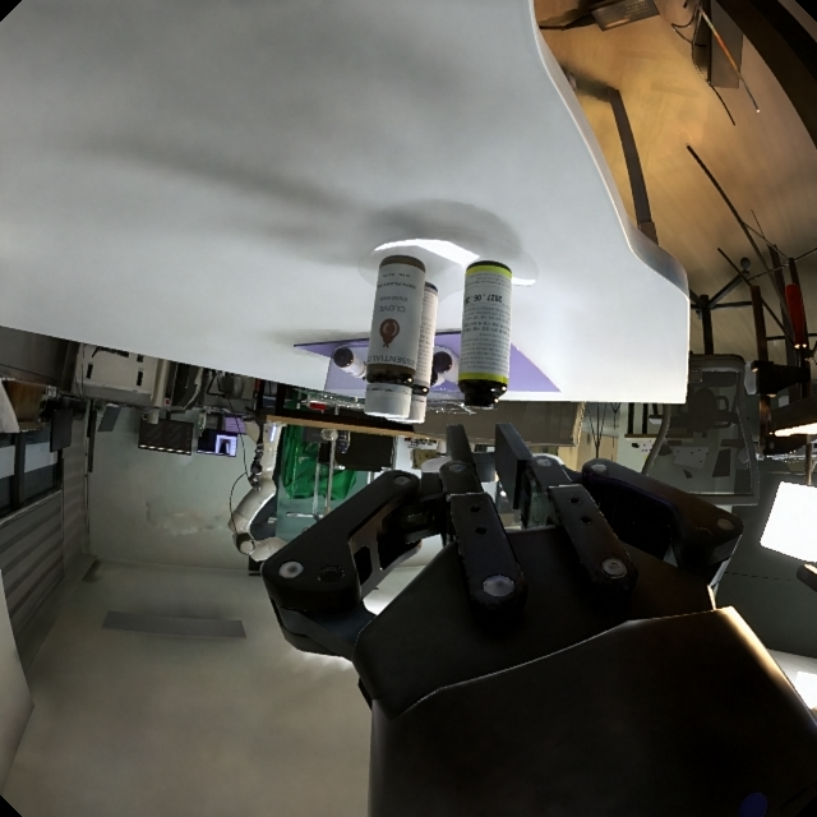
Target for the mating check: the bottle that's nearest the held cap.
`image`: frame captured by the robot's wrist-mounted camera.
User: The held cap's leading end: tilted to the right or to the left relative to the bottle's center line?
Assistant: left

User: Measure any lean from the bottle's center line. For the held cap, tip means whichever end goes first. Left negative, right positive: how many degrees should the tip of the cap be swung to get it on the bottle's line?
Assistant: 7°

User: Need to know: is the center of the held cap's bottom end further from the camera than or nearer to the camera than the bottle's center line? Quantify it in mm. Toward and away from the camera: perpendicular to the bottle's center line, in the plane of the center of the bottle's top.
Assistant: Unclear from this view: probably between 3.0 mm nearer and 21.0 mm further. I'd look again from closer, or from another side.

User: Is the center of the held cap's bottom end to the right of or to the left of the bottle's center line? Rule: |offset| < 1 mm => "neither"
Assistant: neither

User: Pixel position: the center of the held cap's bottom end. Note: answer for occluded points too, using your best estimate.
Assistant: (475, 452)

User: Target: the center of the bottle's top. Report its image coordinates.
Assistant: (480, 407)

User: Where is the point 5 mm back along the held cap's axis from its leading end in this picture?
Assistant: (476, 462)

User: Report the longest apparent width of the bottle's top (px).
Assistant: 34

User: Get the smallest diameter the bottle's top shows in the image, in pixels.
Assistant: 4

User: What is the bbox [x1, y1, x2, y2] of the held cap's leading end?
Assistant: [453, 451, 498, 453]

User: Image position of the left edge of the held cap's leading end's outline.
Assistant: (452, 452)

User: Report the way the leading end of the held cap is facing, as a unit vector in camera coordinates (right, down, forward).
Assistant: [-0.02, -0.99, 0.10]

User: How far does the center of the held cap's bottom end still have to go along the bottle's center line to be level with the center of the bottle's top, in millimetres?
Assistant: 21.0 mm

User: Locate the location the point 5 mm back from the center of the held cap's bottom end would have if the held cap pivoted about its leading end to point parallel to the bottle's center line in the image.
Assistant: (474, 462)

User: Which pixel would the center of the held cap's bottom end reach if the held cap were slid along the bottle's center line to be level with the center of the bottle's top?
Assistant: (479, 407)
